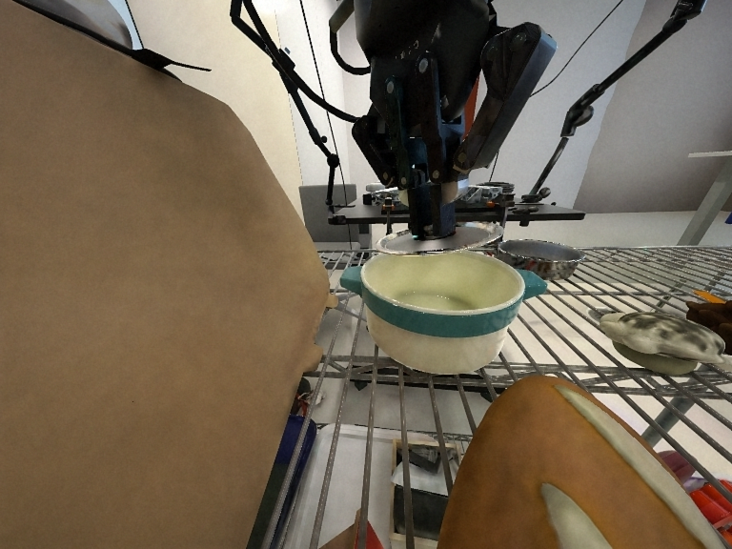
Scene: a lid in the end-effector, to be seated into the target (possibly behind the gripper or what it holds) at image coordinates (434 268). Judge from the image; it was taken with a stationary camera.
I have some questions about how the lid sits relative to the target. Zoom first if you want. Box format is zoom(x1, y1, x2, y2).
zoom(330, 160, 590, 420)
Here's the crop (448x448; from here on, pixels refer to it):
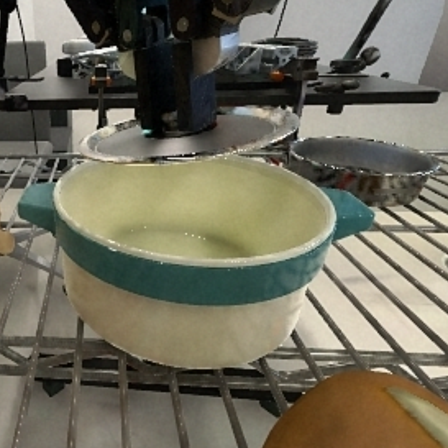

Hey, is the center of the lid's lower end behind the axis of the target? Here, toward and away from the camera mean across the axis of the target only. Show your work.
Leading end at [178, 137], target at [180, 187]
Gap along the axis ≈ 22.4 mm
Pushed straight in, it lands at [174, 179]
Its miss has a component of 7.2 px away from the viewer
Scale that way ≈ 0.78 px/mm
Offset = 7.2 / 0.78 = 9.2 mm
Answer: Yes

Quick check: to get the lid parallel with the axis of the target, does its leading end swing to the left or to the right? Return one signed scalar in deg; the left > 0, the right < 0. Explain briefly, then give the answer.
Leading end at [178, 137]
10 mm back along its center line: [177, 116]
If it were straight, that would be at [180, 116]
The difference has a component of 3.5 px to the left
At about 2.19 px/mm, that's 3.5 / 2.19 = 1.6 mm
Its back end leans asin(1.6 / 10) = 9° that way, so its leading end points to the right
Answer: 9

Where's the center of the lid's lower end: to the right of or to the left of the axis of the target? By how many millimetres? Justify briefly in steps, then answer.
Leading end at [178, 137], target at [180, 187]
Gap along the axis ≈ 22.4 mm
Pushed straight in, it lands at [174, 179]
Its miss has a component of 6.5 px to the left
Scale that way ≈ 2.09 px/mm
Offset = 6.5 / 2.09 = 3.1 mm
Answer: Left, 3.1 mm

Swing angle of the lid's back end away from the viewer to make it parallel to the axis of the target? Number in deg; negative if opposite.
-2

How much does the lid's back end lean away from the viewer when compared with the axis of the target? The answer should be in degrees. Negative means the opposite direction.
2

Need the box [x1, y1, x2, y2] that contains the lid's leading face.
[91, 115, 281, 166]

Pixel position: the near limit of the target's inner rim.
[175, 256]

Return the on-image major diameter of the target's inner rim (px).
271 px

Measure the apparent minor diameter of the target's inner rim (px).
108 px

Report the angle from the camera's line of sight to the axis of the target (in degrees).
66°

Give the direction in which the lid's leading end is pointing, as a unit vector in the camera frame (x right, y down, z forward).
[0.19, 0.92, 0.35]

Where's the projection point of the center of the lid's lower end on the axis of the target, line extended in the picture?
[185, 143]
